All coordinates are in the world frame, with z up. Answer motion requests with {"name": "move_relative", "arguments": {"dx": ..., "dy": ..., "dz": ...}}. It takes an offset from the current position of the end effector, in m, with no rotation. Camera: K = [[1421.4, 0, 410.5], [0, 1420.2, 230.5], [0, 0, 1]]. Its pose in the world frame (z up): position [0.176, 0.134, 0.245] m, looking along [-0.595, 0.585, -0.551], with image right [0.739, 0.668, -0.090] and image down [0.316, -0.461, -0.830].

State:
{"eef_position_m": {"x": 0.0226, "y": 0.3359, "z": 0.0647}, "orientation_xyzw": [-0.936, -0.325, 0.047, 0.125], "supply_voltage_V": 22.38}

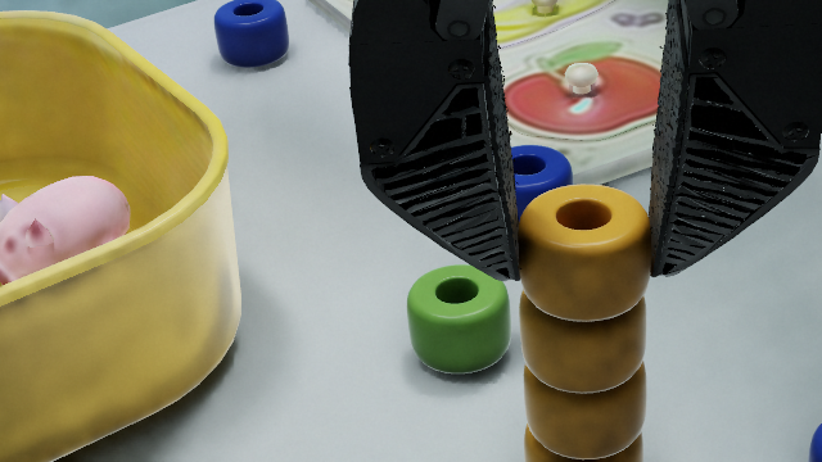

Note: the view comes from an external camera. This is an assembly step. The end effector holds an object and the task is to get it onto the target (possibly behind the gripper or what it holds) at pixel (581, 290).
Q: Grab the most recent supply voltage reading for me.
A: 22.38 V
